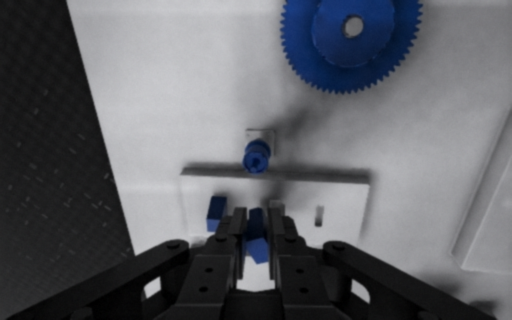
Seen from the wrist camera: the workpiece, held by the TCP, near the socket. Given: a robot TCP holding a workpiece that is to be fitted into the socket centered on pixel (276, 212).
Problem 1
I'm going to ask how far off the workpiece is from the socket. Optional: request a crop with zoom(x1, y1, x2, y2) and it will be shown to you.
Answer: zoom(230, 170, 330, 270)
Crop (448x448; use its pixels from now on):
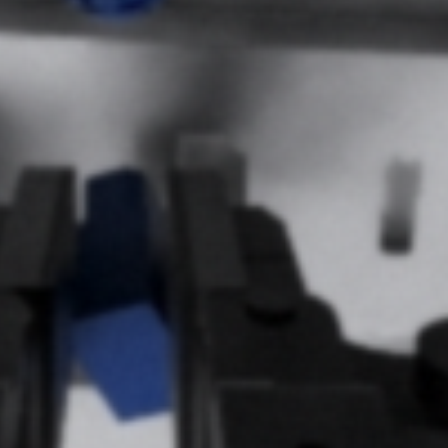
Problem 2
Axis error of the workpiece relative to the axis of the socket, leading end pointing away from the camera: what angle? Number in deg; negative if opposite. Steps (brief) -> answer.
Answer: If it were straight, the workpiece would be seen about 39° from end-on
It's seen about 47° from end-on
Its back end leans 47 - 39 = 8° farther from the camera, so its leading end points closer to the camera
Answer: -8
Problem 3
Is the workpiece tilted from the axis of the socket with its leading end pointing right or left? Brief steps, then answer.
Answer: Leading end at [133, 209]
20 mm back along its center line: [134, 326]
If it were straight, that would be at [118, 309]
The difference has a component of 16.7 px right
At about 7.9 px/mm, that's 16.7 / 7.9 = 2.1 mm
Its back end leans asin(2.1 / 20) = 6° that way, so its leading end points left
Answer: Left
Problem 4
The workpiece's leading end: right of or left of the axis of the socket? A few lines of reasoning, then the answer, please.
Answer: Leading end at [133, 209], socket at [210, 191]
Gap along the axis ≈ 6.4 mm
Pushed straight in, it lands at [138, 181]
Its miss has a component of 73.0 px left
Scale that way ≈ 6.93 px/mm
Offset = 73.0 / 6.93 = 10.5 mm
Answer: Left
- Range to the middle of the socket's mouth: 18.4 cm
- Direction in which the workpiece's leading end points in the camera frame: [0.01, -0.58, 0.81]
